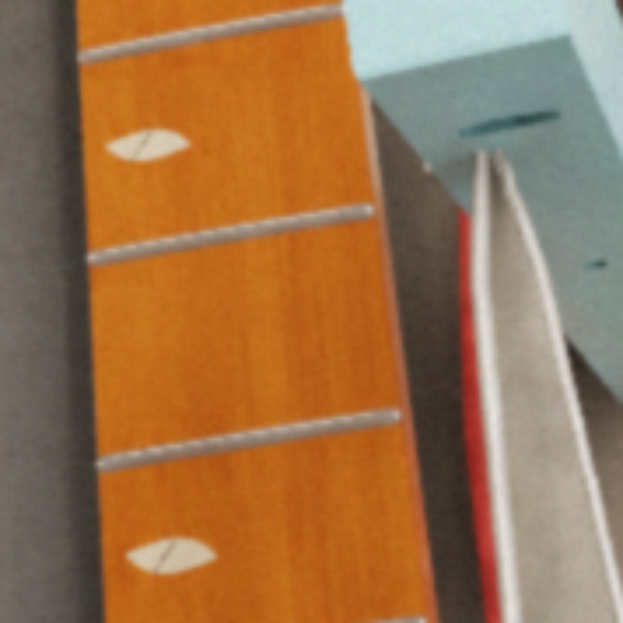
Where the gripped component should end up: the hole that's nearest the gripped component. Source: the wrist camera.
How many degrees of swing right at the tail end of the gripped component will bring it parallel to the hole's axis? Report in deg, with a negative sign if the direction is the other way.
0
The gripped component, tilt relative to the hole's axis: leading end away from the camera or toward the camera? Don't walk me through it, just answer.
away
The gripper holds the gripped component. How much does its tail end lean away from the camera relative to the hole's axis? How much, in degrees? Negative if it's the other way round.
-6
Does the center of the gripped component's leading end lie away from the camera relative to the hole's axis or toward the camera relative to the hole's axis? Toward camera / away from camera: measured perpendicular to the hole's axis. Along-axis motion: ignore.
away
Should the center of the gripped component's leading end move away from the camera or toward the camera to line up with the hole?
toward
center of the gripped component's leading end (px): (487, 151)
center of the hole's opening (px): (508, 122)
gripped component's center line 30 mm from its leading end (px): (546, 510)
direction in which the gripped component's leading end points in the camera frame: [-0.16, -0.89, 0.43]
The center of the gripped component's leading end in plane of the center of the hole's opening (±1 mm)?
yes
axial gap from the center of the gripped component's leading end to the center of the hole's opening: 0 mm
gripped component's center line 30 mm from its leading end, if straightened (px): (548, 517)
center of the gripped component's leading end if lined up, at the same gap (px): (509, 128)
